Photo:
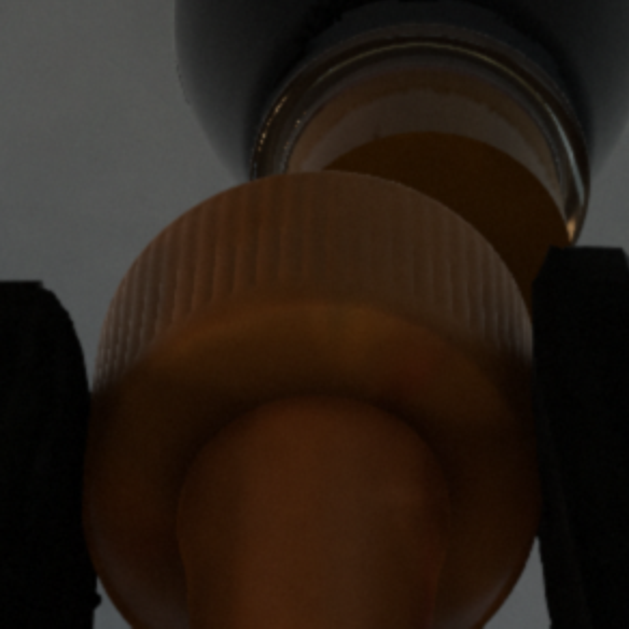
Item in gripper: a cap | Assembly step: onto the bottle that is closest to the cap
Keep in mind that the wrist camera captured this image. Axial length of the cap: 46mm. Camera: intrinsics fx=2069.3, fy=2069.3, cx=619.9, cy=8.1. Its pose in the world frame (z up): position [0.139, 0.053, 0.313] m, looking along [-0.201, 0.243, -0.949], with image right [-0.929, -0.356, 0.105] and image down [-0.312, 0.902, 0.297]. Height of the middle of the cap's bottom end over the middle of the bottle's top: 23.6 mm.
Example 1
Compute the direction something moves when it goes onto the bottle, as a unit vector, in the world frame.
[0.00, 0.00, -1.00]
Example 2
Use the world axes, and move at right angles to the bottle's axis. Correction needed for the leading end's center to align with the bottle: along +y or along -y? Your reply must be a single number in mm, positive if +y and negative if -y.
0.4
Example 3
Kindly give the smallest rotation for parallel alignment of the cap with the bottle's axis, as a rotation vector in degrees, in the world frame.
[0, 1, 0]
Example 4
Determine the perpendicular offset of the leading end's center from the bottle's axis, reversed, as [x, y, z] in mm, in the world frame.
[-8.7, 0.4, 0.0]
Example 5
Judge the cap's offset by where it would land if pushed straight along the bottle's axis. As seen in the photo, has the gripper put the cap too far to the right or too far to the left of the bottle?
It has put it too far to the left.
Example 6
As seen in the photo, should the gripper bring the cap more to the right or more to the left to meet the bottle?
It should bring it more to the right.
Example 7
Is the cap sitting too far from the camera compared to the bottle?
No
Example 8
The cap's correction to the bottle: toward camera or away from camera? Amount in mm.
Away from camera, 3.1 mm.
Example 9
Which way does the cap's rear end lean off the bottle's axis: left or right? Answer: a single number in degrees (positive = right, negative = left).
1
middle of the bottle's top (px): (424, 270)
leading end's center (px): (318, 366)
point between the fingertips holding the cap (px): (315, 361)
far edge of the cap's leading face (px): (317, 554)
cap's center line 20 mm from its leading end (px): (314, 511)
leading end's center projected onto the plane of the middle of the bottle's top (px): (328, 236)
